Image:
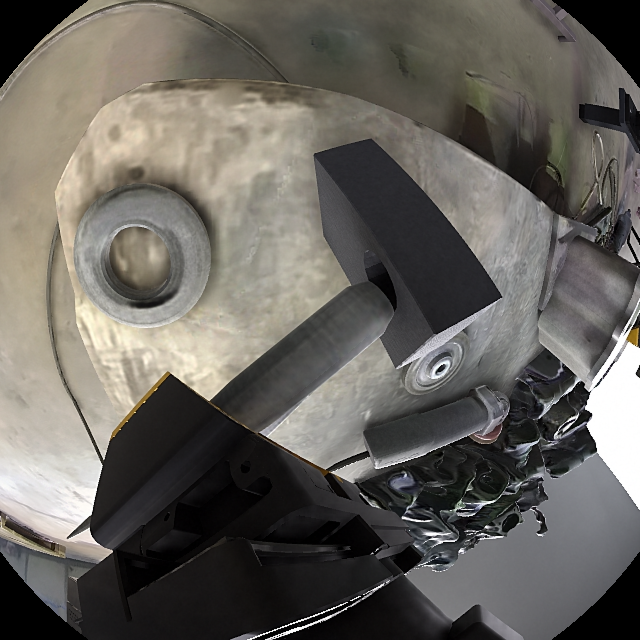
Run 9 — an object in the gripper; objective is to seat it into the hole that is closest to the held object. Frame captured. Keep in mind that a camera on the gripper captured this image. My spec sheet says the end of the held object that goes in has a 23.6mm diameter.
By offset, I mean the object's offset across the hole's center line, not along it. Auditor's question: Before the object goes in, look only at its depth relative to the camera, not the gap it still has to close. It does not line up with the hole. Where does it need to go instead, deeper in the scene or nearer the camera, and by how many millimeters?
Deeper in the scene, 6 mm
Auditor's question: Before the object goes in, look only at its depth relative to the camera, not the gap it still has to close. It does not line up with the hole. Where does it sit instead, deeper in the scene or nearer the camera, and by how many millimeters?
Nearer the camera, 6 mm
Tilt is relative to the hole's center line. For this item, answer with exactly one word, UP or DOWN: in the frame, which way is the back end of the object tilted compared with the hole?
DOWN
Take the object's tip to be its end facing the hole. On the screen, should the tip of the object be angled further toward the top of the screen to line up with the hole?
No
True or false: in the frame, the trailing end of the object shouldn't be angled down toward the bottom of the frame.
True
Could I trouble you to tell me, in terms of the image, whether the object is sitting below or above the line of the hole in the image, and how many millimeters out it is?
Below, 6 mm
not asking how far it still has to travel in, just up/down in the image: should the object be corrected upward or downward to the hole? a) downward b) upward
b
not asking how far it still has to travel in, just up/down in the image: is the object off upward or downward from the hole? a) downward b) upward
a
